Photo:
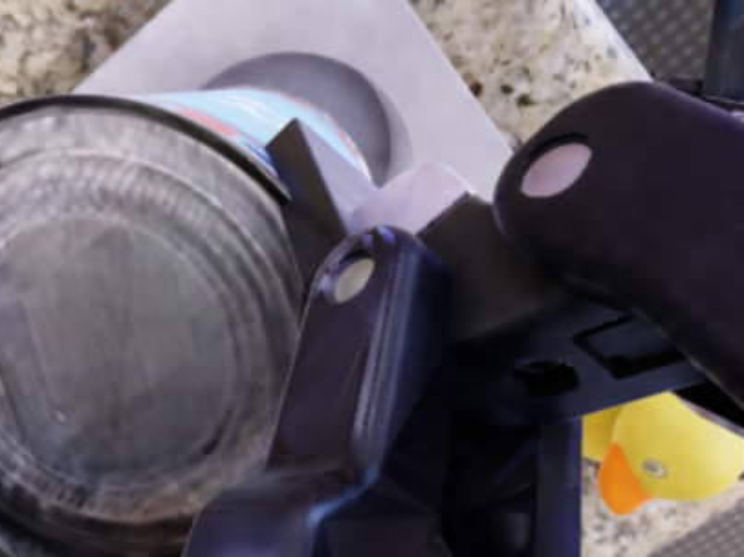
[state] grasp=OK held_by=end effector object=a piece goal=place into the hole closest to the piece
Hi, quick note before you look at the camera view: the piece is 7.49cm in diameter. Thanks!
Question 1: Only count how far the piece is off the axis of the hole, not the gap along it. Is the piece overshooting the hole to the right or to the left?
left
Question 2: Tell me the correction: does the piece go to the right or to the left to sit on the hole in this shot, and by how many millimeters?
To the right, 14 millimeters
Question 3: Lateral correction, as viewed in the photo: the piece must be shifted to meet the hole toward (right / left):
Right
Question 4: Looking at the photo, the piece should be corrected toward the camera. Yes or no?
Yes
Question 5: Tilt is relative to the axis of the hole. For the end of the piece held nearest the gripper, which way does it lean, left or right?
left
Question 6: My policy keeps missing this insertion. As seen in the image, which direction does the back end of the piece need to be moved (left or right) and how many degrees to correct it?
Right, 11 degrees
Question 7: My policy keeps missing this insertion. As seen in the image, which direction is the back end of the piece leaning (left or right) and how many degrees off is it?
Left, 11 degrees
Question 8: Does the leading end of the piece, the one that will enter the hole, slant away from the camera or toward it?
away
